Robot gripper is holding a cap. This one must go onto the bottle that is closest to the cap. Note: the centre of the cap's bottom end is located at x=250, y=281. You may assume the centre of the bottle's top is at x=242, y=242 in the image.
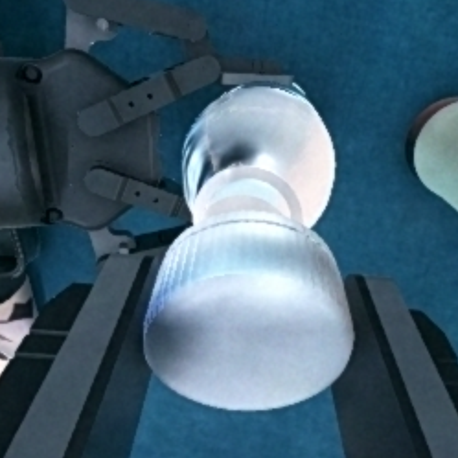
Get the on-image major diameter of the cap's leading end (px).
176 px
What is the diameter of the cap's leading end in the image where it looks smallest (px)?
129 px
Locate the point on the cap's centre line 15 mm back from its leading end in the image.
x=248, y=347
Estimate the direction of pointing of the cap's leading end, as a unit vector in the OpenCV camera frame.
[-0.02, -0.63, 0.78]
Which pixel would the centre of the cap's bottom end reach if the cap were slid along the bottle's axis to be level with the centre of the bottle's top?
x=258, y=223
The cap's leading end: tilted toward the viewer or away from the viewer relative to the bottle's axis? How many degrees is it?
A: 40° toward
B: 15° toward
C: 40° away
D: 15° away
B
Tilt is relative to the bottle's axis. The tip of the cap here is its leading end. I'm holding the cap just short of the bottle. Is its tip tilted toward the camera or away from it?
Toward the camera.
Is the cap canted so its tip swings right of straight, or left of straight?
Left
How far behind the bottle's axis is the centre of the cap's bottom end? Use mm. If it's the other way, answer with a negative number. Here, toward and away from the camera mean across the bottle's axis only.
-5.9
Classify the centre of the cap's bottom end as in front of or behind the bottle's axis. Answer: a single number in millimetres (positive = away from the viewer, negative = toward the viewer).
-5.9
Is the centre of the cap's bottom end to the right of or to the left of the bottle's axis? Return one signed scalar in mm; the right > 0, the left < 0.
3.0
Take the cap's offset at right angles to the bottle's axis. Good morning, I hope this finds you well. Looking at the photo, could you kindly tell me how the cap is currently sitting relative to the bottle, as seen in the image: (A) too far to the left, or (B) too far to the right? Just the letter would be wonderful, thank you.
B
